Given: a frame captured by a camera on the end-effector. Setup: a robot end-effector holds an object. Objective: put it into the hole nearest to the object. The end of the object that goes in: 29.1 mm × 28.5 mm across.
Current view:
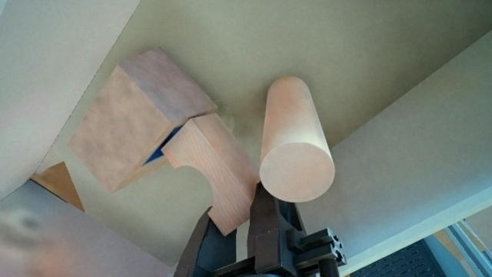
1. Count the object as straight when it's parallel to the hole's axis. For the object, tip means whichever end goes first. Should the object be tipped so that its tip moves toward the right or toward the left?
Its tip should move toward the left.
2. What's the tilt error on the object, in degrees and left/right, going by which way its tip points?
4.8° right
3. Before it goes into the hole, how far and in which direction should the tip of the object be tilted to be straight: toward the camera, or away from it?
2.2° toward the camera
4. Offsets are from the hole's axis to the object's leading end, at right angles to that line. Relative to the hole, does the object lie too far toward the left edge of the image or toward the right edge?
It lies too far toward the right edge.
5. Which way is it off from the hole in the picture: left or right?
Right
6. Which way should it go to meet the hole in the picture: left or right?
Left
